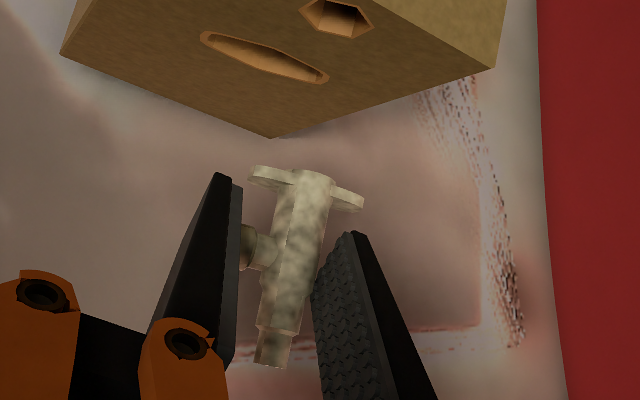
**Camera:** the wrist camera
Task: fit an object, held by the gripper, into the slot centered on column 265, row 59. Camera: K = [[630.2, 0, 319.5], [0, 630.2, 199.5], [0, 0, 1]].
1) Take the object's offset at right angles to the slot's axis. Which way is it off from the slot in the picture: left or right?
Right

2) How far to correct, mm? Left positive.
19.4 mm

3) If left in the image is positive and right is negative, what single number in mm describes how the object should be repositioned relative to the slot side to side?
+19.4 mm

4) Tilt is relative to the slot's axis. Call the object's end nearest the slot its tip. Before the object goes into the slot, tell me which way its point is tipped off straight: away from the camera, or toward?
Away

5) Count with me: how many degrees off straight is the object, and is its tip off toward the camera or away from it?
4 degrees, away from the camera.

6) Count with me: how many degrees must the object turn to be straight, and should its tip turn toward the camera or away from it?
4 degrees, toward the camera.
